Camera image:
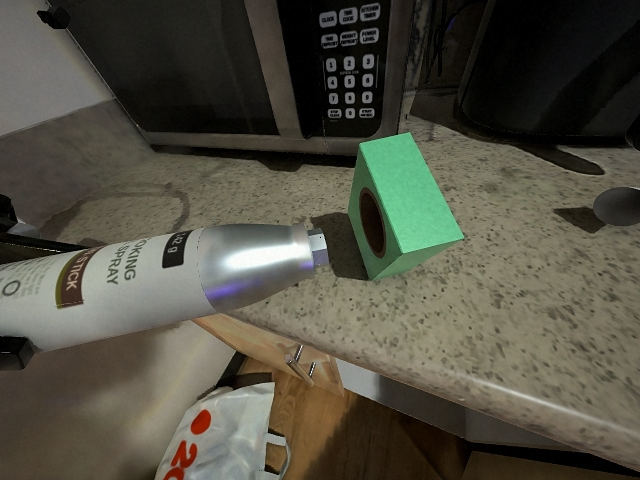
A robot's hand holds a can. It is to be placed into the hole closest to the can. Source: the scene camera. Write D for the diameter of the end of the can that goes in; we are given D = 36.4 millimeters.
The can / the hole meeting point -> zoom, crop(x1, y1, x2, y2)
crop(130, 50, 520, 440)
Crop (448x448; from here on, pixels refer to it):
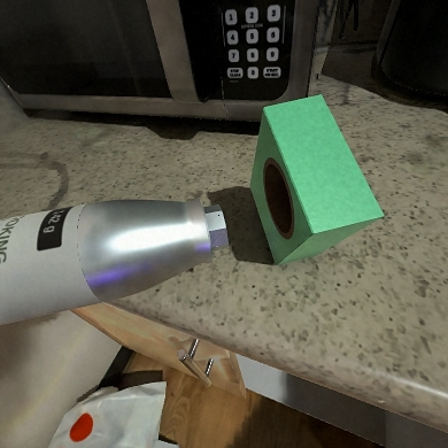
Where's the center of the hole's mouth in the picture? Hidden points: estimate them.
[276, 199]
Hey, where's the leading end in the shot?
[223, 226]
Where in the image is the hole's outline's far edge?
[268, 202]
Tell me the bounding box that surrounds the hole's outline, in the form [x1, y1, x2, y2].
[265, 164, 291, 233]
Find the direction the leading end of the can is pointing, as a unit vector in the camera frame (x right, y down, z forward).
[0.98, -0.19, 0.09]
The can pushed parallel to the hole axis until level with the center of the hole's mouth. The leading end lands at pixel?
[280, 212]
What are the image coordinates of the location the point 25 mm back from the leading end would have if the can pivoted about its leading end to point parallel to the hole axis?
[179, 236]
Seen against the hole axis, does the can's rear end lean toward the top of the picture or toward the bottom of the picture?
up
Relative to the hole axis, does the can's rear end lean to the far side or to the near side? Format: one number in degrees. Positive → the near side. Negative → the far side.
2.9
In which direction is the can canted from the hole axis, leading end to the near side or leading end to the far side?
far side
